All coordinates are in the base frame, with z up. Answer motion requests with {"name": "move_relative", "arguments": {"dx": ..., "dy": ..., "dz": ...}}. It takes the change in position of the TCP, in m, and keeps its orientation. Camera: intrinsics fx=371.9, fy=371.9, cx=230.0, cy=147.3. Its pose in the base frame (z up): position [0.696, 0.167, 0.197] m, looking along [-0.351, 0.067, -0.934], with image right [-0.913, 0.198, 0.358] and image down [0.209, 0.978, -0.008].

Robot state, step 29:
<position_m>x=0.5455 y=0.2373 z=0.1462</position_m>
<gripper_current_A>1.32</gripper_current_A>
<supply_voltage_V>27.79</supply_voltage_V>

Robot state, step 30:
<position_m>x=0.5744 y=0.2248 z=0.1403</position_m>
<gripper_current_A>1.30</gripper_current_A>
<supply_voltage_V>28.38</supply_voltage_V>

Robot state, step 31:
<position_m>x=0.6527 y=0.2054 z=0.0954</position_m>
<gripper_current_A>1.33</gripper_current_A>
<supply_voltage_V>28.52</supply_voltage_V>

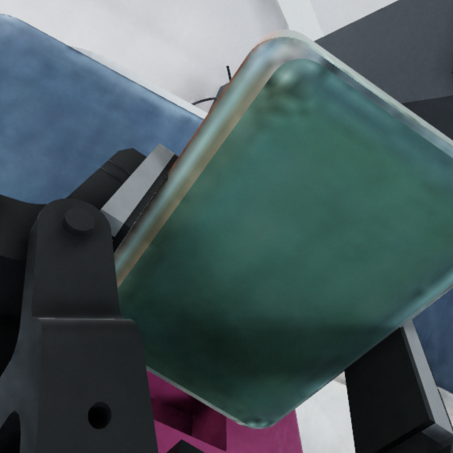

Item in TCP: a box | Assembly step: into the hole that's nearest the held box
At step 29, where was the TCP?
x=0.5455 y=0.2373 z=0.1462
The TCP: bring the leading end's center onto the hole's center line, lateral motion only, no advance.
{"name": "move_relative", "arguments": {"dx": 0.0000, "dy": -0.0002, "dz": -0.0001}}
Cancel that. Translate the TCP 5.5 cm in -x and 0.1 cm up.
{"name": "move_relative", "arguments": {"dx": -0.0550, "dy": 0.0000, "dz": 0.0010}}
